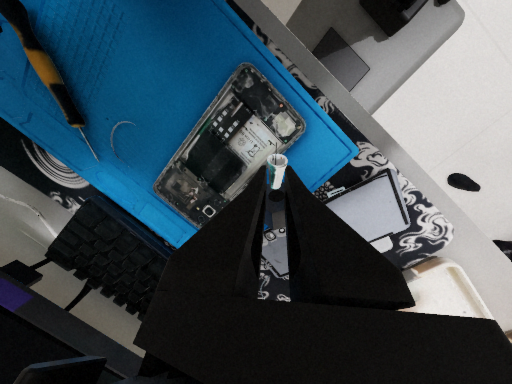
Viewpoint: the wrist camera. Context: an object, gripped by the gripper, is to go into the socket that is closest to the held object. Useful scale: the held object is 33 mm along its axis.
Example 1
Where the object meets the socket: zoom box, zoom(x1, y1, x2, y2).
zoom(220, 130, 340, 250)
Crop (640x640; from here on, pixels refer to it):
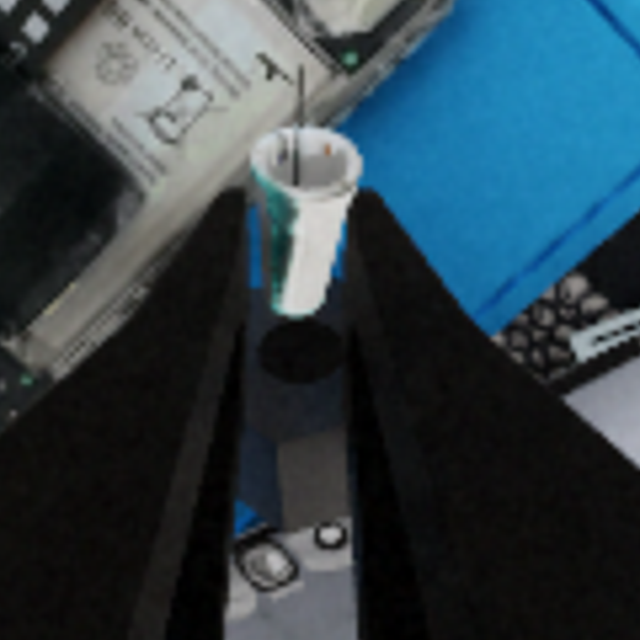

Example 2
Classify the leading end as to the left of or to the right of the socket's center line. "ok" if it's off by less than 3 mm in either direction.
ok

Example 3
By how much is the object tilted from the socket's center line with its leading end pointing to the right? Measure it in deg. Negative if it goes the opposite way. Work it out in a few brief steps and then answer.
Leading end at (293, 297)
30 mm back along its center line: (310, 94)
If it were straight, that would be at (281, 92)
The difference has a component of 28.6 px to the right
At about 10.07 px/mm, that's 28.6 / 10.07 = 2.8 mm
Its rear end leans asin(2.8 / 30) = 5° that way, so its leading end points to the left
So: -5

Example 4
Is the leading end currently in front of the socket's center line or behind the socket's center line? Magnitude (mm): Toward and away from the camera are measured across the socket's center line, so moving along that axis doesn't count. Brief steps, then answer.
Leading end at (293, 297), socket at (300, 350)
Gap along the axis ≈ 17.7 mm
Pushed straight in, it lands at (298, 383)
Its miss has a component of 32.9 px toward the viewer
Scale that way ≈ 5.45 px/mm
Offset = 32.9 / 5.45 = 6.0 mm
So: 6.0 mm in front
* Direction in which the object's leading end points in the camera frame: [0.03, 0.64, 0.76]
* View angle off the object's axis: 42 deg
